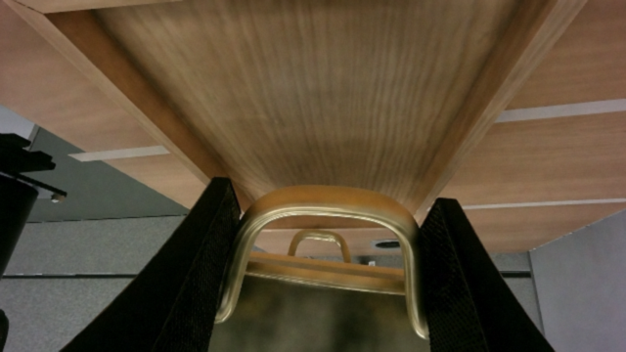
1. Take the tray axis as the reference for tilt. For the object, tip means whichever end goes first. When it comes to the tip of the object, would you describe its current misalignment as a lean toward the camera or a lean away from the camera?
Toward

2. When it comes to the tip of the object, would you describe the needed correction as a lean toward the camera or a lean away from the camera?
Away

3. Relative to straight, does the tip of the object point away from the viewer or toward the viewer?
toward

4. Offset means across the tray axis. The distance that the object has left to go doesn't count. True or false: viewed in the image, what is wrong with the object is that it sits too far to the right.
True

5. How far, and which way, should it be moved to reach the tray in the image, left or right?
1.4 mm left

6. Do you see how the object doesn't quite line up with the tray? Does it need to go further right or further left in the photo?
It needs to go further left.

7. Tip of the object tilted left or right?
Right
